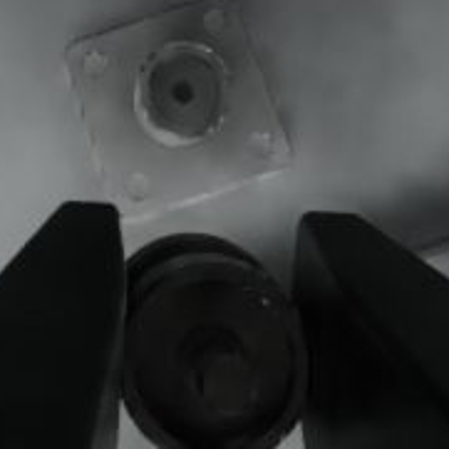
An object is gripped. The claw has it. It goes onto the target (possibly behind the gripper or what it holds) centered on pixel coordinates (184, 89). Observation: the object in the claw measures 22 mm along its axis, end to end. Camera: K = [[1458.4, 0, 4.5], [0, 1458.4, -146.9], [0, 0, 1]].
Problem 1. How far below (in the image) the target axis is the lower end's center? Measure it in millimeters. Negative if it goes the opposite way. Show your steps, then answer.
Lower end at [192, 328], target at [184, 89]
Gap along the axis ≈ 6.9 mm
Pushed straight on, it lands at [187, 323]
Its miss has a component of 234.0 px down in the image
Scale that way ≈ 12.19 px/mm
Offset = 234.0 / 12.19 = 19.2 mm
Answer: +19.2
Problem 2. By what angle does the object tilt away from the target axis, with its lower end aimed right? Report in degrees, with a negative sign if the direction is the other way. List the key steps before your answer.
Lower end at [192, 328]
20 mm back along its center line: [223, 379]
If it were straight, that would be at [208, 348]
The difference has a component of 13.9 px right
At about 15.56 px/mm, that's 13.9 / 15.56 = 0.9 mm
Its top leans asin(0.9 / 20) = 3° that way, so its lower end points left
Answer: -3
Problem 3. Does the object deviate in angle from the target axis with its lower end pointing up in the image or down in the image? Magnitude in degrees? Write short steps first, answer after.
Lower end at [192, 328]
20 mm back along its center line: [223, 379]
If it were straight, that would be at [208, 348]
The difference has a component of 30.9 px down in the image
At about 16.32 px/mm, that's 30.9 / 16.32 = 1.9 mm
Its top leans asin(1.9 / 20) = 5° that way, so its lower end points up in the image
Answer: Up, 5°
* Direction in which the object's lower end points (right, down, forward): [0.03, 0.16, 0.99]
